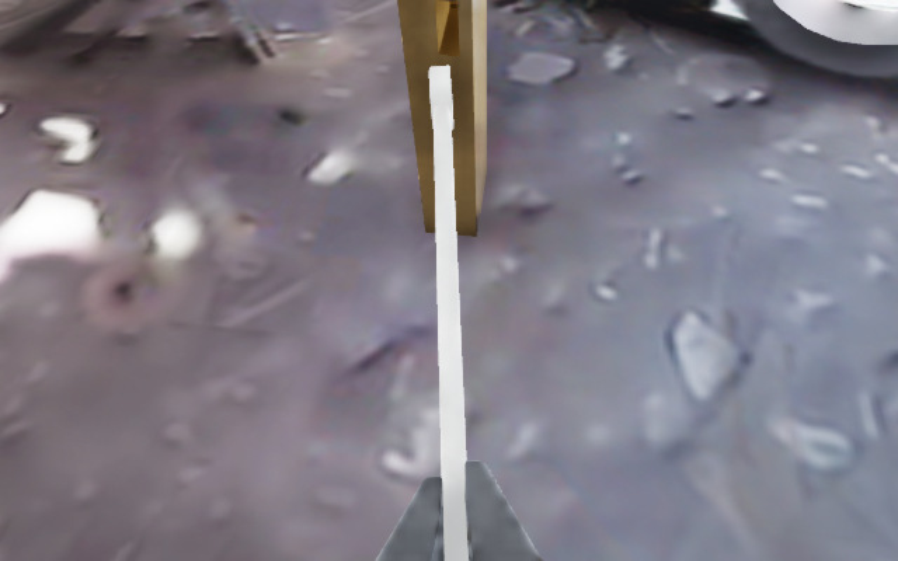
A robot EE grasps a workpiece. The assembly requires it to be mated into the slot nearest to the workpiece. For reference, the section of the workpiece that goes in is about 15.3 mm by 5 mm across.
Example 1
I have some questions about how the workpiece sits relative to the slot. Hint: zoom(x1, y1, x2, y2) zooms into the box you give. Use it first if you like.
zoom(260, 0, 590, 330)
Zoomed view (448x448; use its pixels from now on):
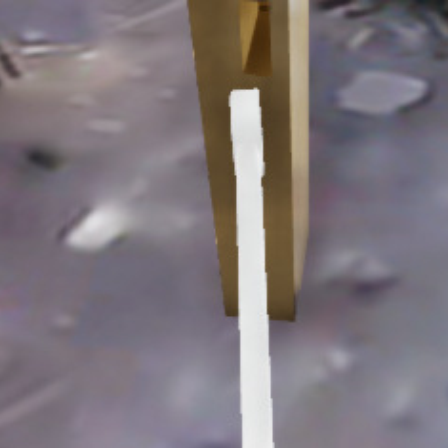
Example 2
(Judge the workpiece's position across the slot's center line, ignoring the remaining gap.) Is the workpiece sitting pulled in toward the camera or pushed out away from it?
Pushed out away from the camera, 6.1 mm.
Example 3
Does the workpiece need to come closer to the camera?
Yes.
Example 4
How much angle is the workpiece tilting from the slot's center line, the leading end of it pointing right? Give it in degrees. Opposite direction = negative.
-9
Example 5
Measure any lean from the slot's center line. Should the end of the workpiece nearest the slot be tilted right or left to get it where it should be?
right
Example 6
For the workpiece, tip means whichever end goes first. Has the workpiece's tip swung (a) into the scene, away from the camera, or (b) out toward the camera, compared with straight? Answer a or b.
a
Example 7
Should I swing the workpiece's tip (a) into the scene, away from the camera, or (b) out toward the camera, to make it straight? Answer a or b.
b
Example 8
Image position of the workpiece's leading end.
[246, 106]
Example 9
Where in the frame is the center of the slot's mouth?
[255, 39]
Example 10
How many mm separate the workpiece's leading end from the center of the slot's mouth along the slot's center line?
11.7 mm
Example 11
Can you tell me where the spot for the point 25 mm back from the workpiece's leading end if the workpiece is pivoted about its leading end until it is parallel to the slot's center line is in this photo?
[225, 201]
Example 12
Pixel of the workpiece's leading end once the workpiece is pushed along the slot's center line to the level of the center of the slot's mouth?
[255, 67]
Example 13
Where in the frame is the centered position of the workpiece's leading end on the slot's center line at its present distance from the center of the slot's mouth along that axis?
[246, 78]
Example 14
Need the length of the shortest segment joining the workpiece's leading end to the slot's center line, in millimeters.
6.2
